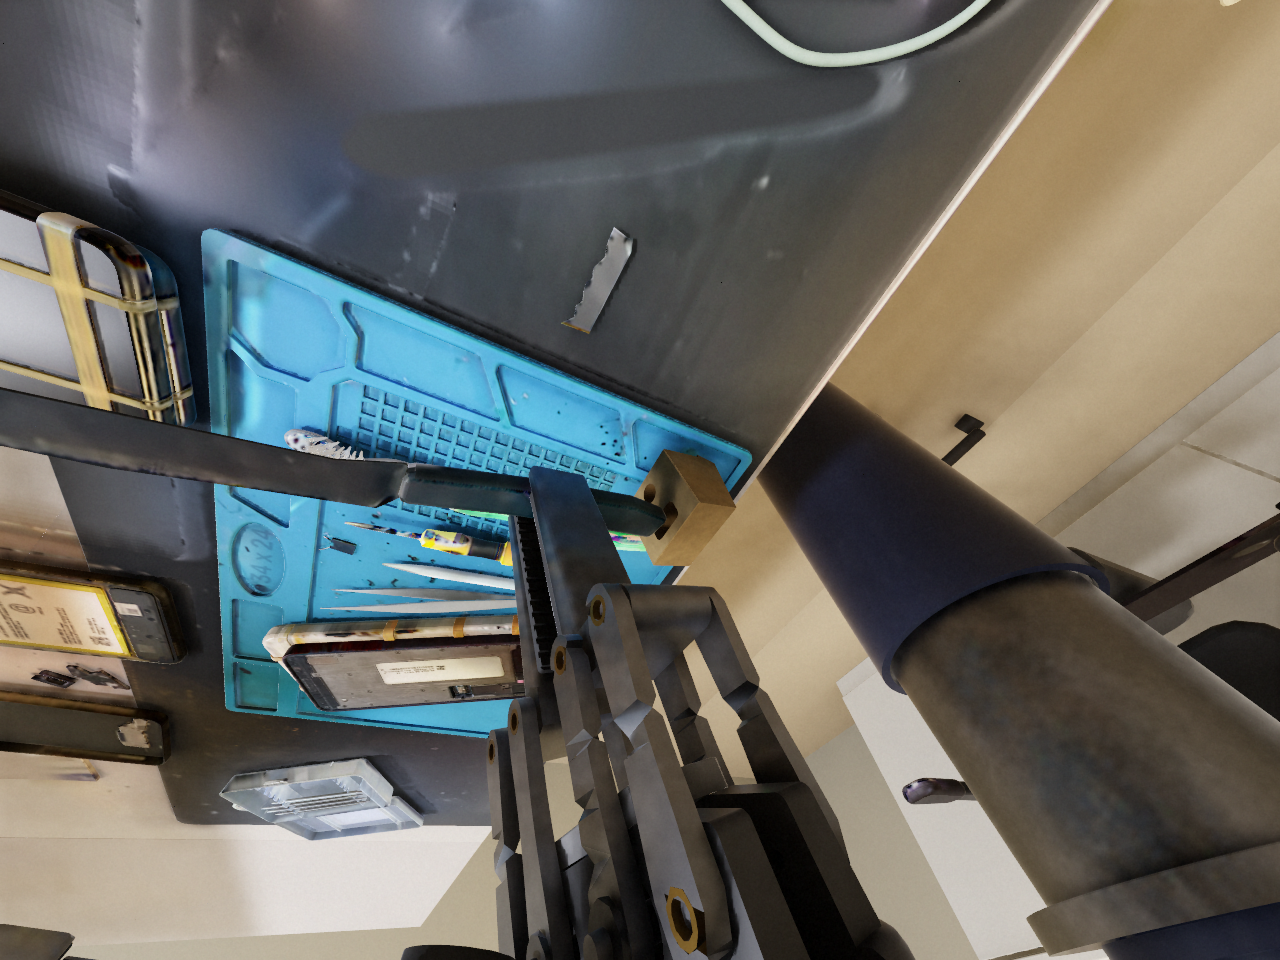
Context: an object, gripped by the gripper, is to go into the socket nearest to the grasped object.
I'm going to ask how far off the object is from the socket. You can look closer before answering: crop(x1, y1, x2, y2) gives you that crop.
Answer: crop(580, 470, 710, 600)
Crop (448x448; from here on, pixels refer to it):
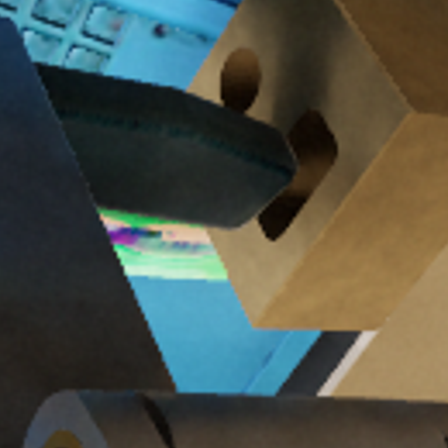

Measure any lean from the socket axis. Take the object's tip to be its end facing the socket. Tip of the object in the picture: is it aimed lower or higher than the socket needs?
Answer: lower

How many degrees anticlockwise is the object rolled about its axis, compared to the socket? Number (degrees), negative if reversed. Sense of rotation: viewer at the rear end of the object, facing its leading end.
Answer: -2.4

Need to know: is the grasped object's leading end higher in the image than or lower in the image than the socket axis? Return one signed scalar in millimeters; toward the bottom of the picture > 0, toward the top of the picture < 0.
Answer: 0.2

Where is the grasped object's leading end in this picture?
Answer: (277, 174)

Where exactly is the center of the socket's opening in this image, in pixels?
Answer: (291, 174)

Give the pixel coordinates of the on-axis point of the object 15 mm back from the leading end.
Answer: (183, 159)

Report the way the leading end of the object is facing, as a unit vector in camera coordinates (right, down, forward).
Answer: [0.83, 0.19, 0.53]

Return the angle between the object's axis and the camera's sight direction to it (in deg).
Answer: 53.8°

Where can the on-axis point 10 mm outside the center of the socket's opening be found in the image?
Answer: (232, 168)

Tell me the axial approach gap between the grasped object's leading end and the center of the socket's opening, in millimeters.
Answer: 3.9 mm

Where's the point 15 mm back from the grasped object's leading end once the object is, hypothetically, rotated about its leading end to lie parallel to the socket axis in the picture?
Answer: (184, 165)

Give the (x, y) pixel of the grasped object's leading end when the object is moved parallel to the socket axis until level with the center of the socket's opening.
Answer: (300, 177)
